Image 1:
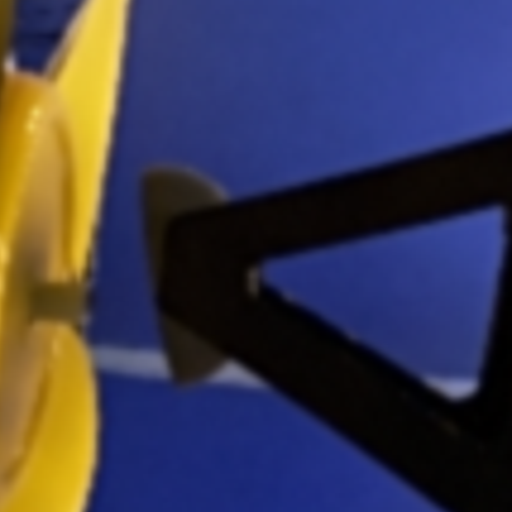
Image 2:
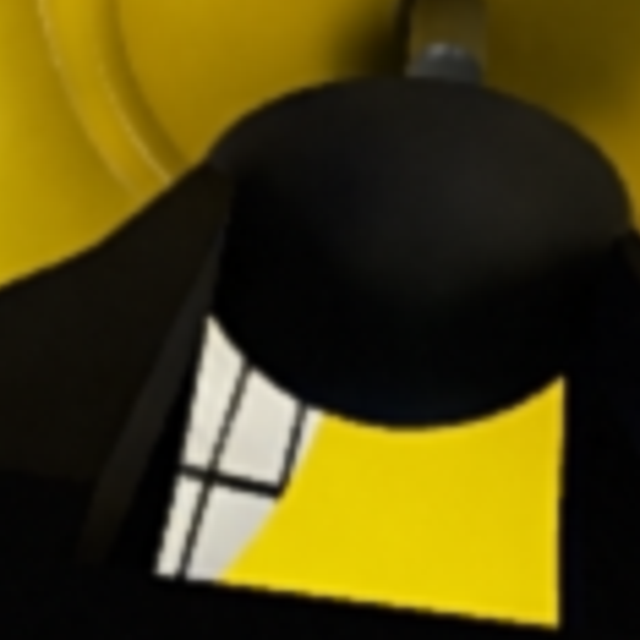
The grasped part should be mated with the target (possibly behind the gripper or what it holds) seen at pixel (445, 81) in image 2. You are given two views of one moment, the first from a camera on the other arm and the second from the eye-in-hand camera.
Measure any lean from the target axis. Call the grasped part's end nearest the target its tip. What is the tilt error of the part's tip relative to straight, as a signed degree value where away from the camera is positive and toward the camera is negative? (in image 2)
-16.6°
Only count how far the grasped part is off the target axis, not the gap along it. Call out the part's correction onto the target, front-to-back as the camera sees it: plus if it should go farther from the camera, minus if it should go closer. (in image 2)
-5.8 mm
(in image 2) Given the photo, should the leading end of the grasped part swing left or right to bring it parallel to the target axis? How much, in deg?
0.6° left
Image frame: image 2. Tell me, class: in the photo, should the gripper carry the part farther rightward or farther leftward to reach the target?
It should carry it farther rightward.
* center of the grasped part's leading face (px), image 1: (164, 278)
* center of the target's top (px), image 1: (91, 306)
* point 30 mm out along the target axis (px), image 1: (265, 325)
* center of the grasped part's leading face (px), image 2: (413, 217)
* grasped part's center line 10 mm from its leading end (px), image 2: (402, 322)
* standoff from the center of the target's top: 11.8 mm
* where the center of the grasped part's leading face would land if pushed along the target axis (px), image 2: (422, 134)
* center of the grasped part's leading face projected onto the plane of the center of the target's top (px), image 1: (96, 270)
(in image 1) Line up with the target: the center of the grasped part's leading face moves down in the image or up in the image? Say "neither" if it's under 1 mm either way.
down
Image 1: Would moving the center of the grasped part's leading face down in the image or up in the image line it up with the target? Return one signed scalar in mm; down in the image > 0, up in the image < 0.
6.0
